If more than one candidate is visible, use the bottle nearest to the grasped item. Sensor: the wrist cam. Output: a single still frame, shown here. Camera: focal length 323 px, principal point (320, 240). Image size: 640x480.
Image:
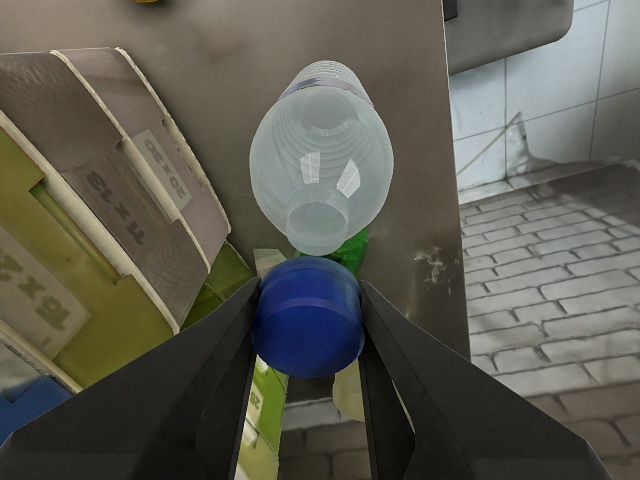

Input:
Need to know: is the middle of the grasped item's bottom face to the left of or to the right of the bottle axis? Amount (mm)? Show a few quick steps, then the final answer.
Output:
Leading end at (310, 298), bottle at (316, 230)
Gap along the axis ≈ 33.2 mm
Pushed straight on, it lands at (314, 245)
Its miss has a component of 1.0 px to the left
Scale that way ≈ 2.36 px/mm
Offset = 1.0 / 2.36 = 0.4 mm
Final answer: 0.4 mm left

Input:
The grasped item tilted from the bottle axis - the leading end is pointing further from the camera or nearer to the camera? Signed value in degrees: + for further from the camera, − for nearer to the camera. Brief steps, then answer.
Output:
If it were straight, the grasped item would be seen about 43° from end-on
It's seen about 41° from end-on
Its back end leans 43 - 41 = 2° nearer to the camera, so its leading end points further from the camera
Final answer: 2

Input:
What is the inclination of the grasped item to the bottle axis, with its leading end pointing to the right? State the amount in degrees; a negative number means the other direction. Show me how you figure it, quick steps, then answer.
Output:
Leading end at (310, 298)
20 mm back along its center line: (307, 344)
If it were straight, that would be at (306, 346)
The difference has a component of 1.3 px to the right
At about 3.43 px/mm, that's 1.3 / 3.43 = 0.4 mm
Its back end leans asin(0.4 / 20) = 1° that way, so its leading end points to the left
Final answer: -1

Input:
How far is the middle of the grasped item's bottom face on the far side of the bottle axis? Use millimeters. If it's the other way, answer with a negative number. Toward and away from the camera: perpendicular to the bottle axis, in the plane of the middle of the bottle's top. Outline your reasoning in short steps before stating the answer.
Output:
Leading end at (310, 298), bottle at (316, 230)
Gap along the axis ≈ 33.2 mm
Pushed straight on, it lands at (314, 245)
Its miss has a component of 15.1 px further from the camera
Scale that way ≈ 1.99 px/mm
Offset = 15.1 / 1.99 = 7.6 mm
Final answer: 7.6

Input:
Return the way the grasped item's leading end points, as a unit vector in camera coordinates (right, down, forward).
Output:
[0.01, -0.51, 0.86]

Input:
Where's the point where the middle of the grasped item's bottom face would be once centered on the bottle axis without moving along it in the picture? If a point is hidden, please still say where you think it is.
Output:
(312, 282)
